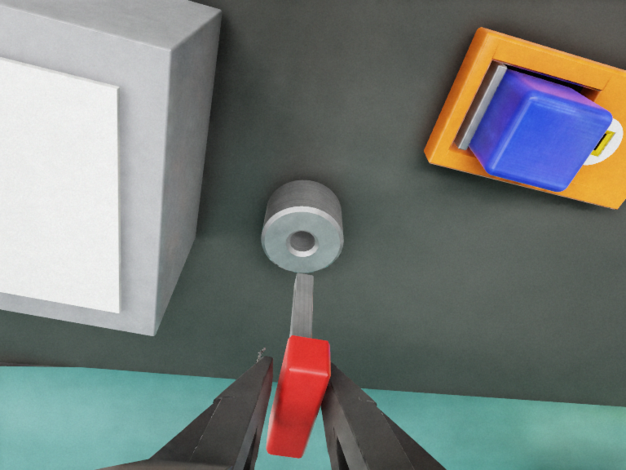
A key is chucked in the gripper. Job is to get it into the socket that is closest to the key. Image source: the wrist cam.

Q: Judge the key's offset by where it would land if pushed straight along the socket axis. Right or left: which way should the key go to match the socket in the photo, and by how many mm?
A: Left, 1.7 mm
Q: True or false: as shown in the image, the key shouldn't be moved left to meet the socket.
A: False
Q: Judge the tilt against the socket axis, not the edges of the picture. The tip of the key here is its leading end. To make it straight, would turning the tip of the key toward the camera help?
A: Yes
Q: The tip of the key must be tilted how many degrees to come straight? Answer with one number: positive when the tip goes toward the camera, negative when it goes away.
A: +4°
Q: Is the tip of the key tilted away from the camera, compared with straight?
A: Yes
